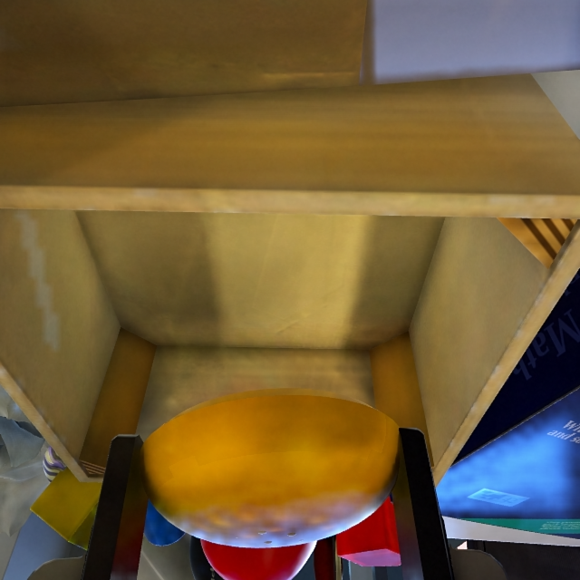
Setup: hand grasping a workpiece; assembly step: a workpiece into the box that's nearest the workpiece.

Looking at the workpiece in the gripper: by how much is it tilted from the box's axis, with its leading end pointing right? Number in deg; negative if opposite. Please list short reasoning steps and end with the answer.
Leading end at (272, 444)
20 mm back along its center line: (276, 520)
If it were straight, that would be at (269, 520)
The difference has a component of 7.4 px right
At about 3.95 px/mm, that's 7.4 / 3.95 = 1.9 mm
Its tail end leans asin(1.9 / 20) = 5° that way, so its leading end points left
Final answer: -5

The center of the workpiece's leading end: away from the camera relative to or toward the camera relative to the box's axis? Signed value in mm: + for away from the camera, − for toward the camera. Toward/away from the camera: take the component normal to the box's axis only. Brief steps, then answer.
Leading end at (272, 444), box at (249, 394)
Gap along the axis ≈ 7.2 mm
Pushed straight in, it lands at (273, 420)
Its miss has a component of 25.3 px away from the camera
Scale that way ≈ 1.76 px/mm
Offset = 25.3 / 1.76 = 14.4 mm
Final answer: 14.4

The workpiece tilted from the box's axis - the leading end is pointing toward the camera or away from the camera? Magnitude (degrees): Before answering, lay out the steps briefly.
Leading end at (272, 444)
20 mm back along its center line: (276, 520)
If it were straight, that would be at (269, 520)
The difference has a component of 0.5 px away from the camera
At about 1.27 px/mm, that's 0.5 / 1.27 = 0.4 mm
Its tail end leans asin(0.4 / 20) = 1° that way, so its leading end points toward the camera
Final answer: 1° toward
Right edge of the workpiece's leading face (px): (387, 439)
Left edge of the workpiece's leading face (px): (151, 449)
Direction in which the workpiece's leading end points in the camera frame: [-0.08, -0.76, 0.65]
